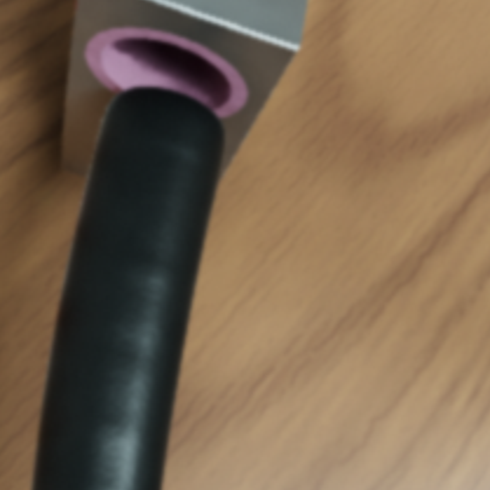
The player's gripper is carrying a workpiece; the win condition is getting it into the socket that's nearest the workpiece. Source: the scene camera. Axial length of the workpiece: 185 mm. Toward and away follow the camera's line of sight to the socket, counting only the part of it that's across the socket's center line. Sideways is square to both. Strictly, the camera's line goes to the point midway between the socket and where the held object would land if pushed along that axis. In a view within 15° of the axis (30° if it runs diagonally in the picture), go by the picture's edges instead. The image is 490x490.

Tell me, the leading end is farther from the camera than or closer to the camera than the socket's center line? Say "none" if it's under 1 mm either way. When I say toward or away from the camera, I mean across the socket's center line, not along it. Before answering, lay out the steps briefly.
Leading end at (171, 107), socket at (165, 77)
Gap along the axis ≈ 3.1 mm
Pushed straight in, it lands at (176, 91)
Its miss has a component of 9.8 px farther from the camera
Scale that way ≈ 3.35 px/mm
Offset = 9.8 / 3.35 = 2.9 mm
=> farther
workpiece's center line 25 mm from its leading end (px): (134, 256)
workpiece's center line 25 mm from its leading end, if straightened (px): (135, 257)
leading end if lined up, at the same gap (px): (160, 94)
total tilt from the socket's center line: 1 deg
